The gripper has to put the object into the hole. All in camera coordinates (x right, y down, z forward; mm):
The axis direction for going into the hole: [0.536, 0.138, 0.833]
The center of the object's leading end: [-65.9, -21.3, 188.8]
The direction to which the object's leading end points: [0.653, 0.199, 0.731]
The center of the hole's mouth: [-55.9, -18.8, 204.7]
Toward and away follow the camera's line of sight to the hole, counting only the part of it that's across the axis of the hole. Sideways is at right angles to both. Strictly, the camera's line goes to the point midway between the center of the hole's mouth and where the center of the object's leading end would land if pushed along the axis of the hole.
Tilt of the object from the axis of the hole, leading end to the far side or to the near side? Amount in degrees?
9 degrees to the near side
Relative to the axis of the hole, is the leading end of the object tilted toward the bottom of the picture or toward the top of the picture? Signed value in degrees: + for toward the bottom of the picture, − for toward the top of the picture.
2
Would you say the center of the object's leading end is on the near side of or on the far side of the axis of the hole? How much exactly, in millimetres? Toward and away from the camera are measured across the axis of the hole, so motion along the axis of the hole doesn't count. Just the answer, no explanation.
0.3 mm to the near side
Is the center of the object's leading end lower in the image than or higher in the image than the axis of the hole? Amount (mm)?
0.1 mm lower
